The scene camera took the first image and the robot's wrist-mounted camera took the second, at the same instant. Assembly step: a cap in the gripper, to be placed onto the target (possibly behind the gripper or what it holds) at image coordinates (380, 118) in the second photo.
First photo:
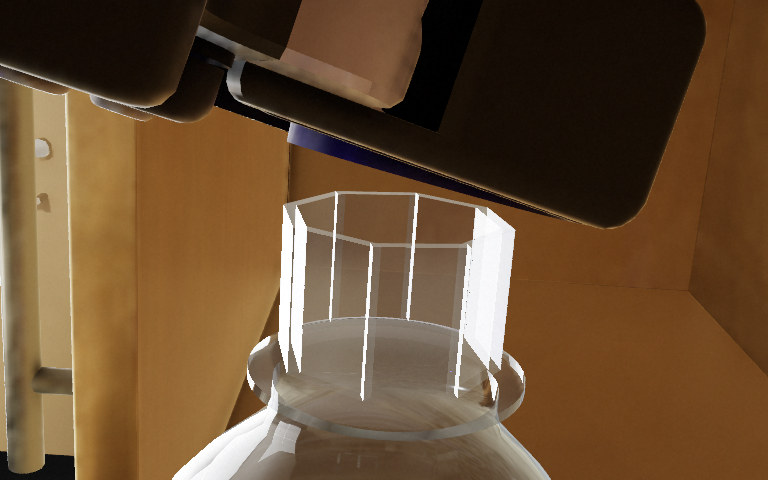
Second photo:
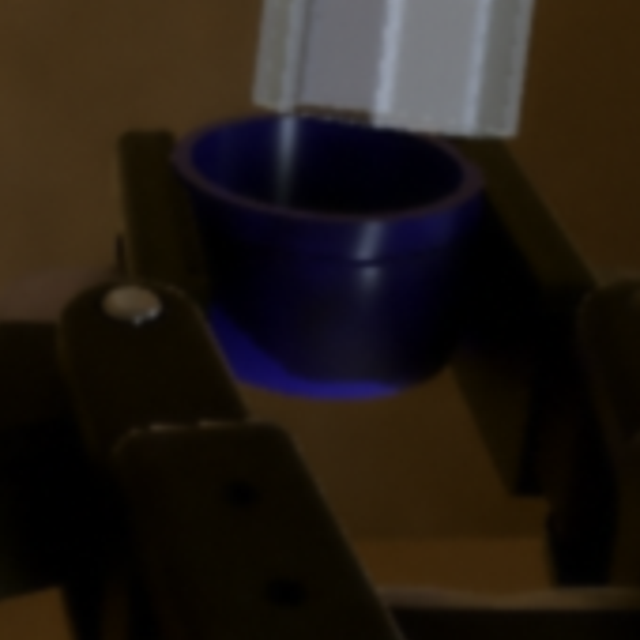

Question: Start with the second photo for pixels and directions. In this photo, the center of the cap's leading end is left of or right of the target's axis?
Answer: left

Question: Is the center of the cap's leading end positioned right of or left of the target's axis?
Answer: left

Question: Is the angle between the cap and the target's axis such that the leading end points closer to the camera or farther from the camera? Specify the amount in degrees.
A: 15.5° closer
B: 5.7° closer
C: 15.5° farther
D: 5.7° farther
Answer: A

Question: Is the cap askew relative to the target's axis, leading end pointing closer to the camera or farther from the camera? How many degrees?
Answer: 15.5° closer

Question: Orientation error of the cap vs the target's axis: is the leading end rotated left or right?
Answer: left

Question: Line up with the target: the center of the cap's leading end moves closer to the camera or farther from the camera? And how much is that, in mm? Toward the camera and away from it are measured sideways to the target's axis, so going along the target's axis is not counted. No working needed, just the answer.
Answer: 0.4 mm closer

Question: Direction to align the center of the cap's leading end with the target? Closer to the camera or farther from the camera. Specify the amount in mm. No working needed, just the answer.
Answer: 0.4 mm closer

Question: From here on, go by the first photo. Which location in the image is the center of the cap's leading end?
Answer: (429, 181)

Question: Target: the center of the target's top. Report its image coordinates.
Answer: (397, 216)

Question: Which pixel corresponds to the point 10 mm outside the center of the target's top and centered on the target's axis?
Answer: (404, 125)

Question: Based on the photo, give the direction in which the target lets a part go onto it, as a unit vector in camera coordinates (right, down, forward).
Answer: [-0.06, 0.96, 0.27]

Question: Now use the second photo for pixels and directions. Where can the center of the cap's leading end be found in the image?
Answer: (324, 161)

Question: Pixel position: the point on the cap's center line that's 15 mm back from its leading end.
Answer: (315, 296)

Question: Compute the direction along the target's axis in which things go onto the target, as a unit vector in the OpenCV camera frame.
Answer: [0.11, -0.99, -0.05]

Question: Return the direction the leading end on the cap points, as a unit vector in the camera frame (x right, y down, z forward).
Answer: [0.01, -0.95, -0.30]

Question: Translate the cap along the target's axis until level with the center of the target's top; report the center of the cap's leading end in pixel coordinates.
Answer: (330, 112)

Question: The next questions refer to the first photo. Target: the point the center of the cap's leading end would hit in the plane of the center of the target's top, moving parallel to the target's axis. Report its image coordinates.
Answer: (425, 227)

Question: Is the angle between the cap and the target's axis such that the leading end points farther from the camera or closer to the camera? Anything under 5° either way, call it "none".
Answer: closer

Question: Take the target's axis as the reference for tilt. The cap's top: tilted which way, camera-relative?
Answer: Away from the camera.

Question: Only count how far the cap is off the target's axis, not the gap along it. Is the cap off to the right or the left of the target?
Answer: It's off to the right.

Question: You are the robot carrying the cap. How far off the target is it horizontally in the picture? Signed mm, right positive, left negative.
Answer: +3.1 mm
